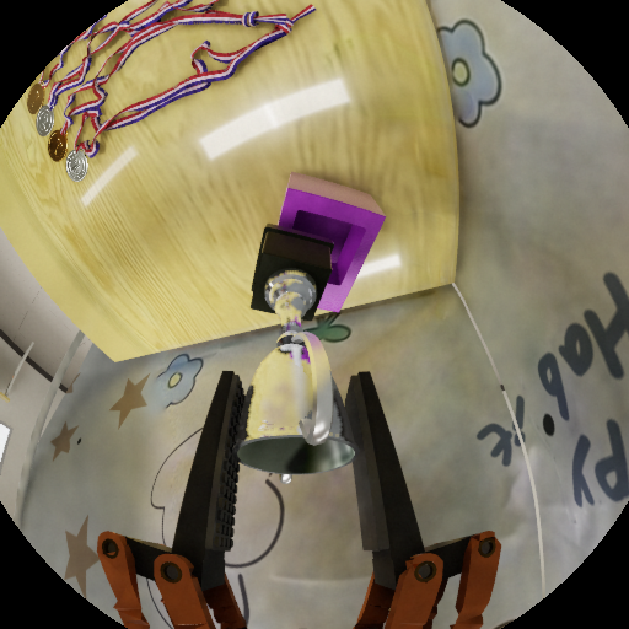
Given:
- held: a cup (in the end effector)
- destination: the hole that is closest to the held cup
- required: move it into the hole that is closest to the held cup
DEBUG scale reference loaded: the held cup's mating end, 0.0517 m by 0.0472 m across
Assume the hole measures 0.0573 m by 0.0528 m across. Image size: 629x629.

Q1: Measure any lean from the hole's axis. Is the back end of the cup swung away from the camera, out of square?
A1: No

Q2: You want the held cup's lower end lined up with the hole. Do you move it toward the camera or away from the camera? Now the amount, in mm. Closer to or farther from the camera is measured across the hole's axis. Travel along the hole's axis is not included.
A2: 0 mm

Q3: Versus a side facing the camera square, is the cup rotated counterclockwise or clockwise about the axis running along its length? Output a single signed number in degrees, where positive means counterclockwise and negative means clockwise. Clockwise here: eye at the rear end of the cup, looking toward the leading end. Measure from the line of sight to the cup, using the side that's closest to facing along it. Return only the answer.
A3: -12
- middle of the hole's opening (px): (321, 251)
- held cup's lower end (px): (290, 263)
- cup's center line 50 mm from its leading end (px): (288, 305)
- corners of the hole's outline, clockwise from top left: (297, 209), (366, 228), (340, 286), (280, 273)
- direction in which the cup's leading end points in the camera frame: [-0.05, -0.63, 0.78]
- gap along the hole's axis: 17 mm
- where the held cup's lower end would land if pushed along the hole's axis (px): (291, 251)
